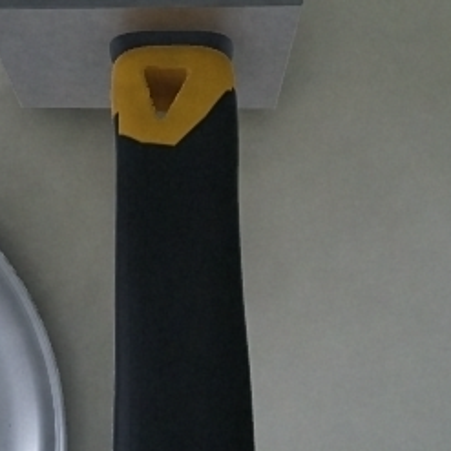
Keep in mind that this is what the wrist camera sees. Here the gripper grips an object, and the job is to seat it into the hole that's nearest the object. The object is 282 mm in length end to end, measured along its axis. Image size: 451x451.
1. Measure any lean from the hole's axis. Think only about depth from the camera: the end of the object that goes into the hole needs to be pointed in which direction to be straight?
Toward the camera
